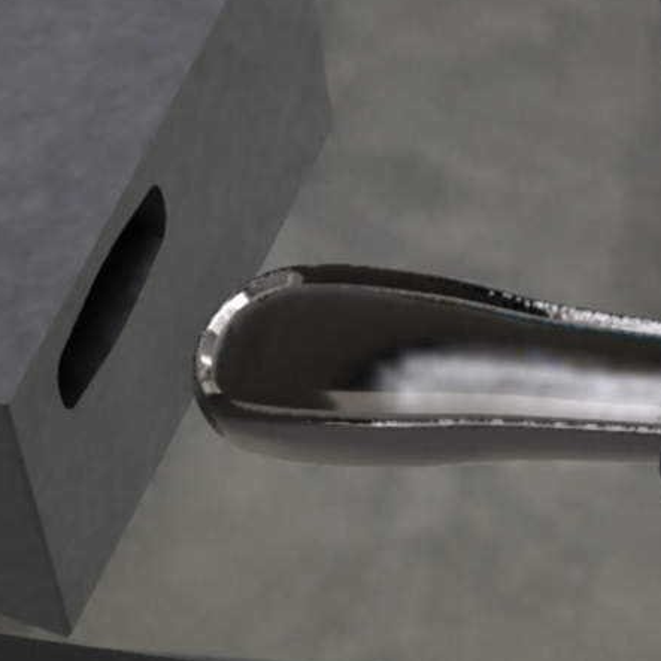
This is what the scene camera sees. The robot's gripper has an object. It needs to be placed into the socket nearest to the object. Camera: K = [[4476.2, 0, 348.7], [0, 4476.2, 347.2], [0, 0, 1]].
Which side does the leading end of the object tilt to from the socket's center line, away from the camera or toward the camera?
away
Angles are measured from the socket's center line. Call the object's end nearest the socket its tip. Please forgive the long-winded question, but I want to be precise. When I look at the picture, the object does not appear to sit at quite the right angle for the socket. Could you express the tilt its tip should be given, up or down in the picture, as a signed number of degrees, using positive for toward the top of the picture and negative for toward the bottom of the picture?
+10°
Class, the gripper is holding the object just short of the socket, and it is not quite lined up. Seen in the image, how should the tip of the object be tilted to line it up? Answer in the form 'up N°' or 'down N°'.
up 10°
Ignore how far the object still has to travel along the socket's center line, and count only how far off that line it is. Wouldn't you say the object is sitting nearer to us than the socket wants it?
Yes
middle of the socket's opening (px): (112, 297)
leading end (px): (212, 353)
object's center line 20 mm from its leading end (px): (379, 368)
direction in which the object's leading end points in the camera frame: [-0.81, -0.07, 0.58]
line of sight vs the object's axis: 53 degrees
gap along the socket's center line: 12.2 mm
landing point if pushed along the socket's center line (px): (99, 315)
